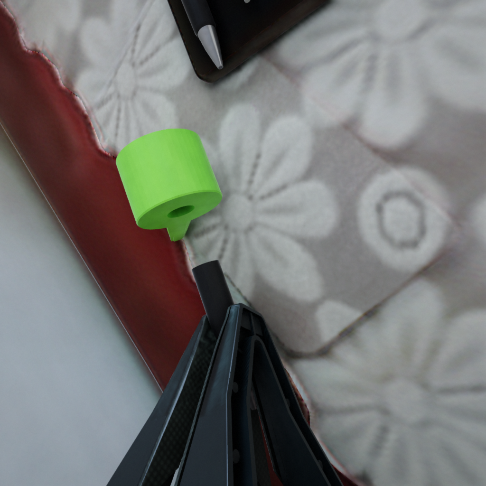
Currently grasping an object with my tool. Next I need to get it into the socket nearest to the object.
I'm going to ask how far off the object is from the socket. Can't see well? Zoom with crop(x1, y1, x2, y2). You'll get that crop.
crop(100, 130, 280, 310)
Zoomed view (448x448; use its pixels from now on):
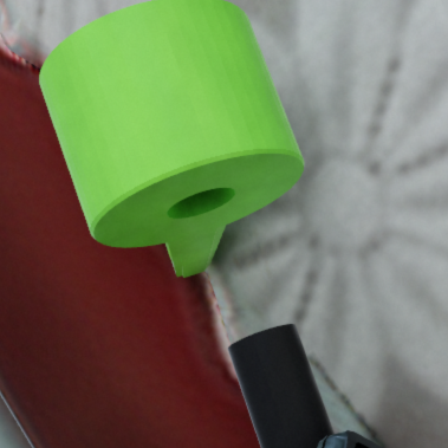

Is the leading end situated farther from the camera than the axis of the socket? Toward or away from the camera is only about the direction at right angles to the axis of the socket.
no

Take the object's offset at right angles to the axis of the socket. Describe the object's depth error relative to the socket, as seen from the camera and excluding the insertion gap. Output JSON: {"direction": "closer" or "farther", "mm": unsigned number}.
{"direction": "closer", "mm": 8.9}

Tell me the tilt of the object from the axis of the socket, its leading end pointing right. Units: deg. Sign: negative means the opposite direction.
1

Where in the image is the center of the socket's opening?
(201, 203)

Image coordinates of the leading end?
(261, 337)

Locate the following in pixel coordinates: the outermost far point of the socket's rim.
(205, 212)

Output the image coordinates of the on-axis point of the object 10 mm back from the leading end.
(285, 403)

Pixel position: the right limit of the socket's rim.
(235, 191)

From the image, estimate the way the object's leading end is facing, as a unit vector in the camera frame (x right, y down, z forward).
[-0.34, -0.92, 0.18]

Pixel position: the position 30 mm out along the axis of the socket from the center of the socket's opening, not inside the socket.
(267, 384)

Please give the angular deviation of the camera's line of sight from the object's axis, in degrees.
81°

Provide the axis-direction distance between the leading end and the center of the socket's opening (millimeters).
24.2 mm

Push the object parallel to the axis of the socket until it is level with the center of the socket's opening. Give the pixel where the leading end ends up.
(205, 183)

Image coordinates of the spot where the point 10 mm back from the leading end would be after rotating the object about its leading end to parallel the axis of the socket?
(286, 403)
